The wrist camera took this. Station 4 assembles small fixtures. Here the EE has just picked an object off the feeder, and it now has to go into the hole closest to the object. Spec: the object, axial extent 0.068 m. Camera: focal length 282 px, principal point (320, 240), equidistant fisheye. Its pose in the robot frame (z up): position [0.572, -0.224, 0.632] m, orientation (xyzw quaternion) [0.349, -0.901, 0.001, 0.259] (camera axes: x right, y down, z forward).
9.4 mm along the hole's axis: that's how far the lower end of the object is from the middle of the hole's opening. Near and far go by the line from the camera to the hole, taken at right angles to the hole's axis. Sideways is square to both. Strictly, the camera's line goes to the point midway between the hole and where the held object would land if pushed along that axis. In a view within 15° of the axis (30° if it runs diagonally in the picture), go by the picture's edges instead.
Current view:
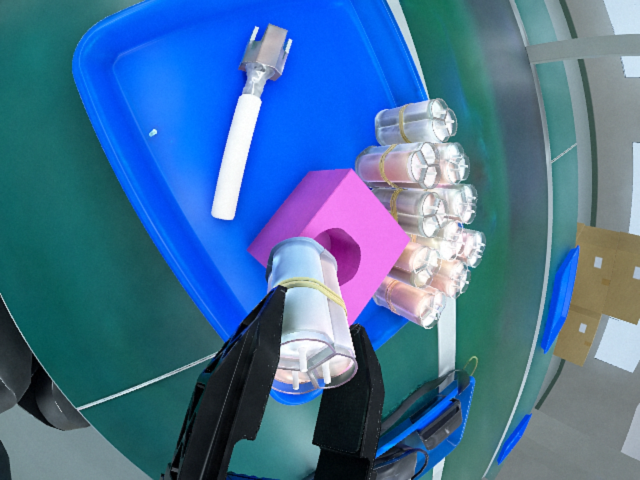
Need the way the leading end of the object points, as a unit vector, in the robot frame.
[-0.05, -0.46, -0.89]
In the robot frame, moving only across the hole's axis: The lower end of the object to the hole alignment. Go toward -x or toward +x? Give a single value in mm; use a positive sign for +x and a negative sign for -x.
-19
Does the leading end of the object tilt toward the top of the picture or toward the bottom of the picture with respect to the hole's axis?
Up
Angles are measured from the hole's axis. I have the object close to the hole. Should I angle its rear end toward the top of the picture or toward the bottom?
Top
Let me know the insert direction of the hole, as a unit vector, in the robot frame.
[0.00, 0.00, -1.00]
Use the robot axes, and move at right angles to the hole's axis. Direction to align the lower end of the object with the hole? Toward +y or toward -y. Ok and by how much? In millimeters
-y, 18 mm
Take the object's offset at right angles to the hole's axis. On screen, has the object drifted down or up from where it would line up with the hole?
Down
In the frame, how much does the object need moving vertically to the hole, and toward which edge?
13 mm, toward the top edge
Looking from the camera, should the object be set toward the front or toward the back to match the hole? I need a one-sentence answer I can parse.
It should be set toward the back.
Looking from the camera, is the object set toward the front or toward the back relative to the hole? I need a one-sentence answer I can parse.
It is set toward the front.
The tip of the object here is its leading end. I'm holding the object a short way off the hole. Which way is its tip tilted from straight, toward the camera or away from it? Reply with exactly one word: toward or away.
away
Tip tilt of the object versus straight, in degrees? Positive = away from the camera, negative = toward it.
+9°
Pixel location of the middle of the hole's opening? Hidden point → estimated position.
(334, 260)
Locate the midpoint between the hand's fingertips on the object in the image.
(321, 307)
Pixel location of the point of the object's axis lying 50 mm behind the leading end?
(305, 342)
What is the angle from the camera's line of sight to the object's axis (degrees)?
34 deg
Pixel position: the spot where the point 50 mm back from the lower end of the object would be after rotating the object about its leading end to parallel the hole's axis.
(354, 304)
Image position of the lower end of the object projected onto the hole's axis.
(342, 264)
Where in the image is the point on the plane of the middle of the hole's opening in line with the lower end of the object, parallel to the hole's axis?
(293, 264)
